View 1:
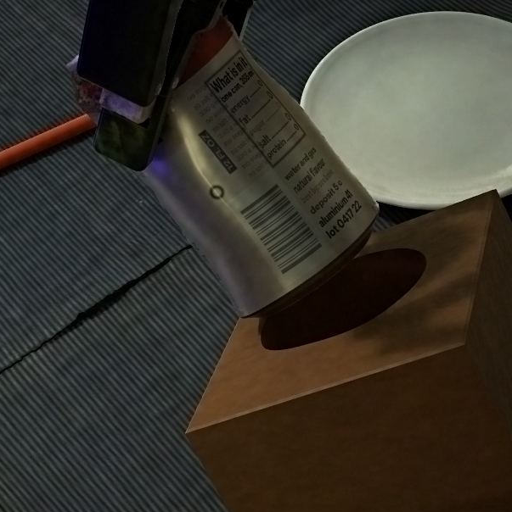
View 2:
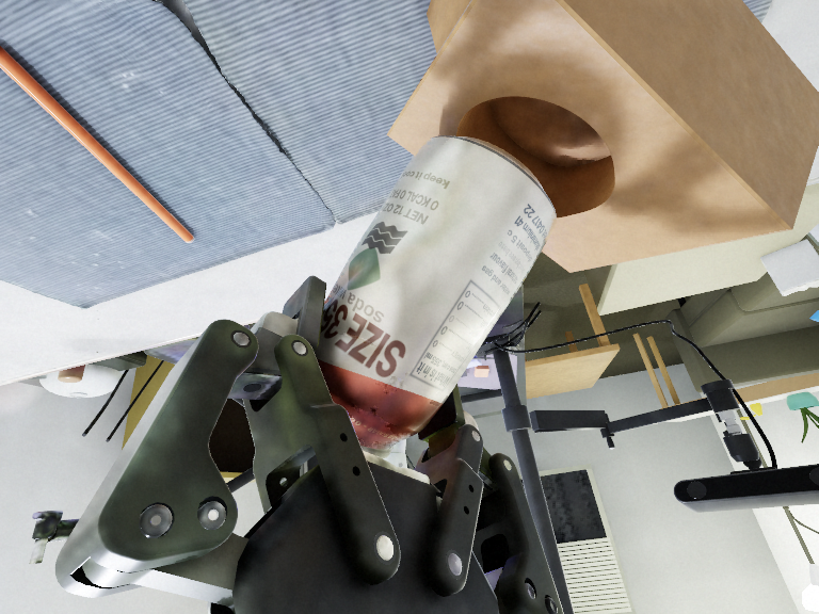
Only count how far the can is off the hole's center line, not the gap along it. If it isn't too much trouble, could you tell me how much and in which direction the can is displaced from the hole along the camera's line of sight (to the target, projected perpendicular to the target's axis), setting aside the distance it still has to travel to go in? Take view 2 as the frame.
4 mm away from the camera

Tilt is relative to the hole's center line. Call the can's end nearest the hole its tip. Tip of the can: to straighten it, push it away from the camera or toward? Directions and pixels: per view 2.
Away

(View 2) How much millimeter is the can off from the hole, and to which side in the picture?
10 mm to the left

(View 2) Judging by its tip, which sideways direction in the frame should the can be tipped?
Left
